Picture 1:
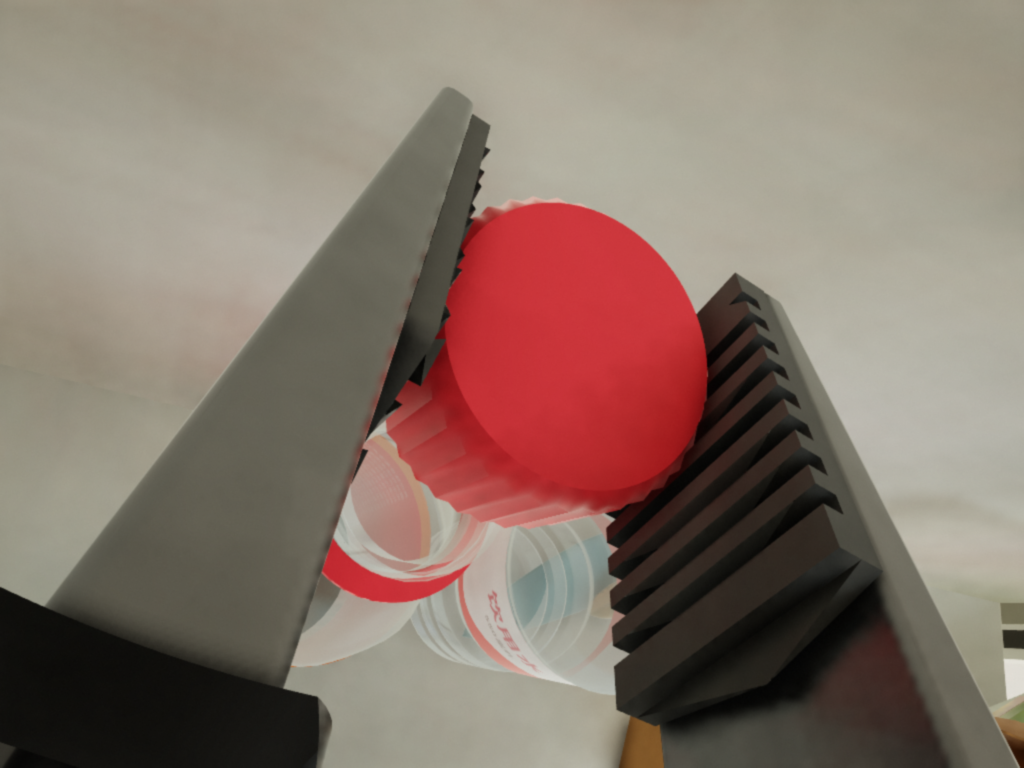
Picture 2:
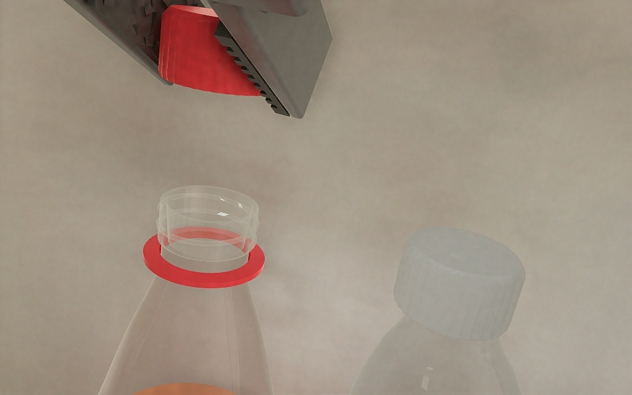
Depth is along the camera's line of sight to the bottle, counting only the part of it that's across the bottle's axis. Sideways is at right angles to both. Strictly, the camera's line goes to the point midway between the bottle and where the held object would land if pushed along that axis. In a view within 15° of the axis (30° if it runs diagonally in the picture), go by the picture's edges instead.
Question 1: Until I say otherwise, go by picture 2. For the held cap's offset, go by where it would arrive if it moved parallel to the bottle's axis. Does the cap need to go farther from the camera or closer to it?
Closer to the camera, by 6.2 mm.

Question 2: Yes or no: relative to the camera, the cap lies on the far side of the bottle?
Yes

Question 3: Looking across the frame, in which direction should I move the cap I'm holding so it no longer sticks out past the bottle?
To the right.
